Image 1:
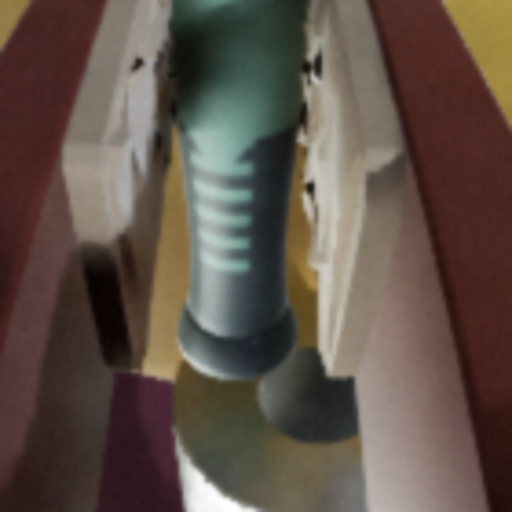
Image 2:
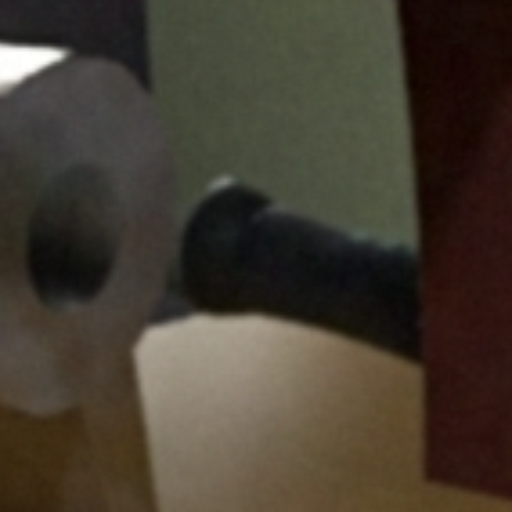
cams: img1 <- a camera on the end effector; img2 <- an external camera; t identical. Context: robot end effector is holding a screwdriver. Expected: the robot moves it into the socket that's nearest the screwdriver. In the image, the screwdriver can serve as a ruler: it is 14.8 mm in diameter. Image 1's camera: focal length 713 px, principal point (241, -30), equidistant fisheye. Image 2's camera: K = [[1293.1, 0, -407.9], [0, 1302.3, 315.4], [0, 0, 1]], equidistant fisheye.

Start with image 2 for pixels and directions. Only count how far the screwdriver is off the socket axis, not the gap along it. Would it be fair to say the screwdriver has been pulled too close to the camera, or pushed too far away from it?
pushed

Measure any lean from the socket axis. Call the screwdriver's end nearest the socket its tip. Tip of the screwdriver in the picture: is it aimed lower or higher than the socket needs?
higher

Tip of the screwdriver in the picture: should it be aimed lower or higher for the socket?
lower

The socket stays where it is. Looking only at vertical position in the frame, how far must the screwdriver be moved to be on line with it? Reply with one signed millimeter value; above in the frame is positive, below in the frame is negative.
-2.6 mm
